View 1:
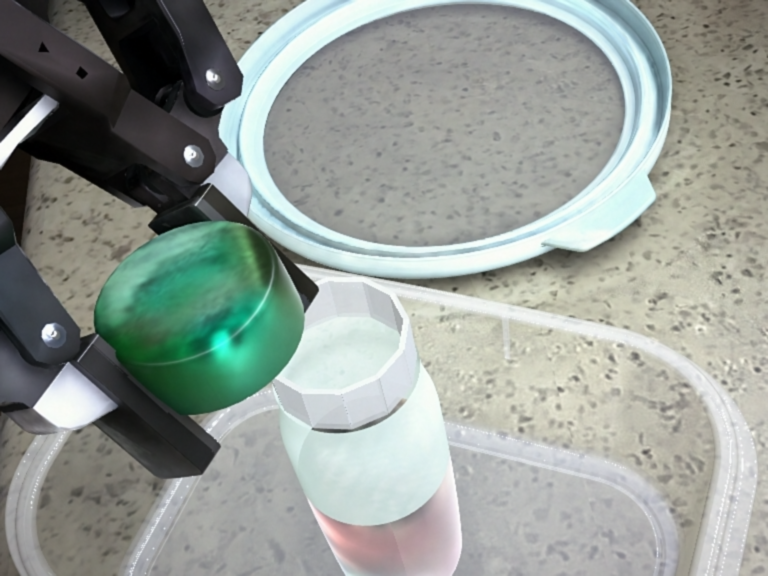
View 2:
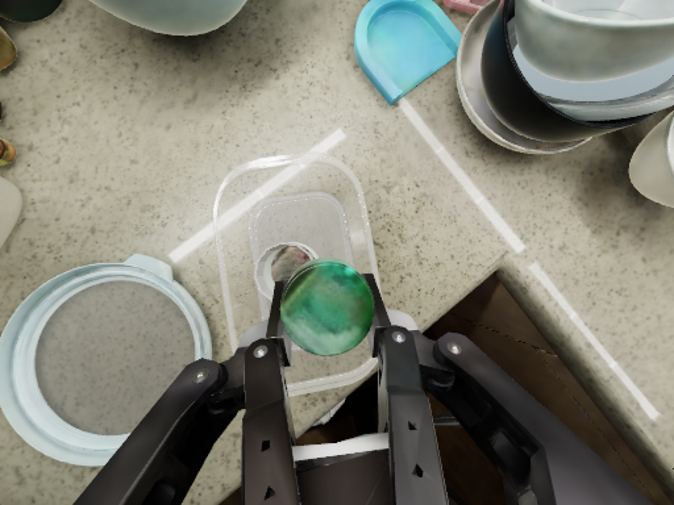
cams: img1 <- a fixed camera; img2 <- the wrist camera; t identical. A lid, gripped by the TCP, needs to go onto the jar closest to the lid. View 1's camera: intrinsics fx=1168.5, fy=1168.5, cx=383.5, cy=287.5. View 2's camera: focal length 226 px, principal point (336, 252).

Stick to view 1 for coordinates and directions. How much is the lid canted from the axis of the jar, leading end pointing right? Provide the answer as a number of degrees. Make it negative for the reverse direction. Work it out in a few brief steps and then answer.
Leading end at (214, 339)
10 mm back along its center line: (197, 310)
If it were straight, that would be at (202, 311)
The difference has a component of 4.9 px left
At about 4.74 px/mm, that's 4.9 / 4.74 = 1.0 mm
Its back end leans asin(1.0 / 10) = 6° that way, so its leading end points right
Final answer: 6
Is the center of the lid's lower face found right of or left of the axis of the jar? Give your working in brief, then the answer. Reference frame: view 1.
Leading end at (214, 339), jar at (334, 333)
Gap along the axis ≈ 19.0 mm
Pushed straight on, it lands at (236, 390)
Its miss has a component of 111.5 px left
Scale that way ≈ 4.29 px/mm
Offset = 111.5 / 4.29 = 26.0 mm
Final answer: Left
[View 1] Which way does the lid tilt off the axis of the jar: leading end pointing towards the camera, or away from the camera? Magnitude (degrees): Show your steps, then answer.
If it were straight, the lid would be seen about 42° from end-on
It's seen about 47° from end-on
Its back end leans 47 - 42 = 5° away from the camera, so its leading end points towards the camera
Final answer: 5 degrees towards
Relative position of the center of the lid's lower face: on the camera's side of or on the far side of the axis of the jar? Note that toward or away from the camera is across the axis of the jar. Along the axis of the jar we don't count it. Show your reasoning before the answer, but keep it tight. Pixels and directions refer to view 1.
Leading end at (214, 339), jar at (334, 333)
Gap along the axis ≈ 19.0 mm
Pushed straight on, it lands at (236, 390)
Its miss has a component of 20.3 px towards the camera
Scale that way ≈ 3.29 px/mm
Offset = 20.3 / 3.29 = 6.2 mm
Final answer: Camera's side
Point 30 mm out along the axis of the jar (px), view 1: (308, 248)
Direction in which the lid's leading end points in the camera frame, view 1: [0.27, 0.66, 0.70]
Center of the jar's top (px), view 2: (285, 272)
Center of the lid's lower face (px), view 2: (326, 298)
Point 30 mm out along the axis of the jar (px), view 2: (274, 275)
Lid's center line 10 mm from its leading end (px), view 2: (327, 304)
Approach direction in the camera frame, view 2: [-0.06, 0.05, 1.00]
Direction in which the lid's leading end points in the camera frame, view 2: [-0.08, -0.08, 0.99]
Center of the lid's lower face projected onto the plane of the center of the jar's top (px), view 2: (326, 293)
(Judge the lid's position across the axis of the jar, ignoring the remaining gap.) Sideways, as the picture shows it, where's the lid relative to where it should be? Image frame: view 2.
Too far right
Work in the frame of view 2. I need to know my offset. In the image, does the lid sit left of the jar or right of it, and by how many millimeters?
Right of it, 23.8 mm
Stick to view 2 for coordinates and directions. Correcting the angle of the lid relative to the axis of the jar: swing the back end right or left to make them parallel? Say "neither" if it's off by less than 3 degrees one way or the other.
neither
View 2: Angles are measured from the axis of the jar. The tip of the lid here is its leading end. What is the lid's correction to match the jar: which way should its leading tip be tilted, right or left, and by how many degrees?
Right, 2 degrees
